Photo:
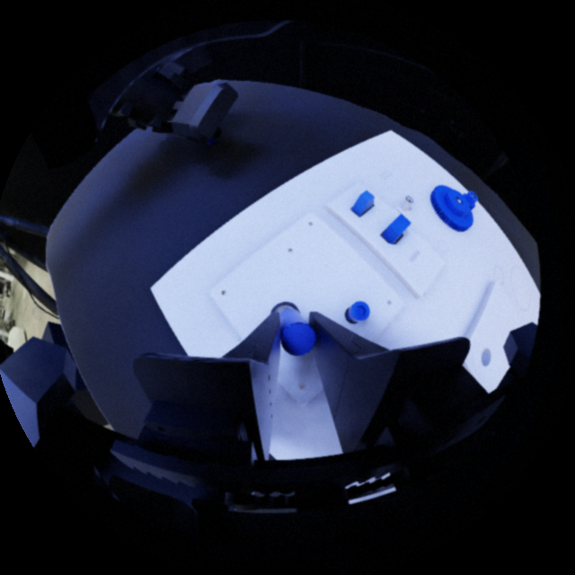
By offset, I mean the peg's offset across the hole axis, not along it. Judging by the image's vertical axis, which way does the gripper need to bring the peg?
Up
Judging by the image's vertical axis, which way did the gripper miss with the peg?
Down
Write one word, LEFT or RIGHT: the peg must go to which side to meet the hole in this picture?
LEFT
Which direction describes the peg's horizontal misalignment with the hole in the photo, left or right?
Right
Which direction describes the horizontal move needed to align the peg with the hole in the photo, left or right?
Left
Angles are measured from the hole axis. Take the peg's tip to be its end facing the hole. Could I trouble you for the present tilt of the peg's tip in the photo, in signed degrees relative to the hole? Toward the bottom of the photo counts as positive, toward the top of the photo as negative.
-18°
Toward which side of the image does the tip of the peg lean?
Left
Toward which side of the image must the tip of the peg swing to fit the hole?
Right
